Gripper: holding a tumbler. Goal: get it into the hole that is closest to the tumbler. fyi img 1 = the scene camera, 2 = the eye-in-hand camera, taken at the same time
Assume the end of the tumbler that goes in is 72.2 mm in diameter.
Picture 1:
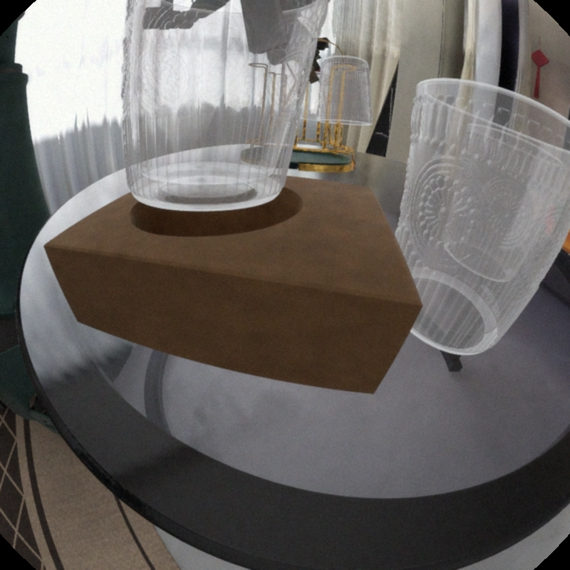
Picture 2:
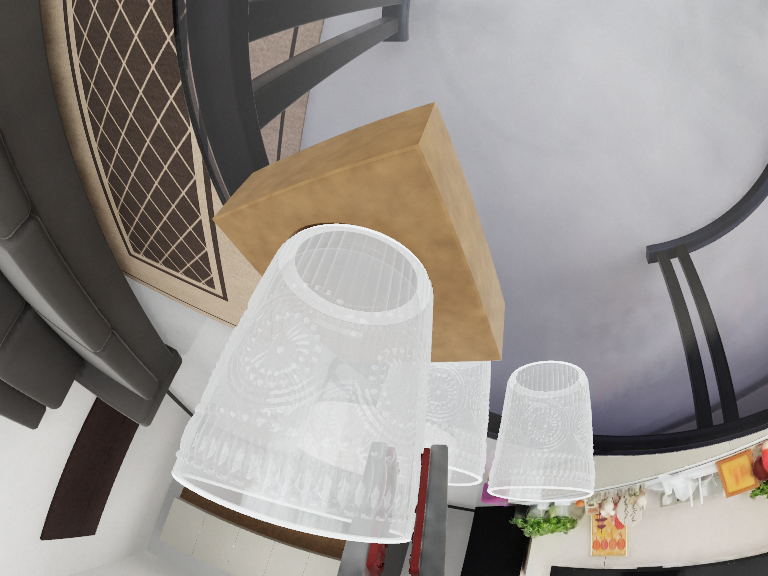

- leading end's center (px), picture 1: [205, 189]
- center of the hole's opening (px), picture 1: [215, 198]
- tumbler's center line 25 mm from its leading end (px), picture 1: [209, 133]
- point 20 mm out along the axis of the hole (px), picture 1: [214, 151]
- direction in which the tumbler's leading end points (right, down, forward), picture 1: [-0.14, 0.81, 0.57]
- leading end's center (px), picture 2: [354, 276]
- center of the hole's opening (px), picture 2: [353, 284]
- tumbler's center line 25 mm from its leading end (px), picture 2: [340, 326]
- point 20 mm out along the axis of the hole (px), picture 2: [339, 320]
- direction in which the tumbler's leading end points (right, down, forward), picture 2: [0.18, -0.79, 0.58]
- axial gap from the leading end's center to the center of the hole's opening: 2 mm
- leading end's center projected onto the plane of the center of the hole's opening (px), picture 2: [356, 272]
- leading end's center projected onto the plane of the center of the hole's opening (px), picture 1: [206, 194]

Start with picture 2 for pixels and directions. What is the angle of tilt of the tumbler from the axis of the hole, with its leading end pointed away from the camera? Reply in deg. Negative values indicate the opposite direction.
-1

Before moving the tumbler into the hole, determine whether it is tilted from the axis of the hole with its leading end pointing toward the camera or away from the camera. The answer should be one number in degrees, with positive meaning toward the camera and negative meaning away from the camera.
1

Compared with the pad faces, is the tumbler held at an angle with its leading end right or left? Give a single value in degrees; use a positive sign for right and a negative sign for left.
4

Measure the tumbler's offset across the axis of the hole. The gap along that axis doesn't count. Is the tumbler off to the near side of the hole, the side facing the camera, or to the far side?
near

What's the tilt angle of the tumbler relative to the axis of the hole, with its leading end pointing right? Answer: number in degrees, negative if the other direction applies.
-5

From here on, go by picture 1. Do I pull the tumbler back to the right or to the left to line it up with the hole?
right

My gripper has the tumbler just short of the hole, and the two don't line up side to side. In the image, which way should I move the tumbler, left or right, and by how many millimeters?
Right, 4 mm
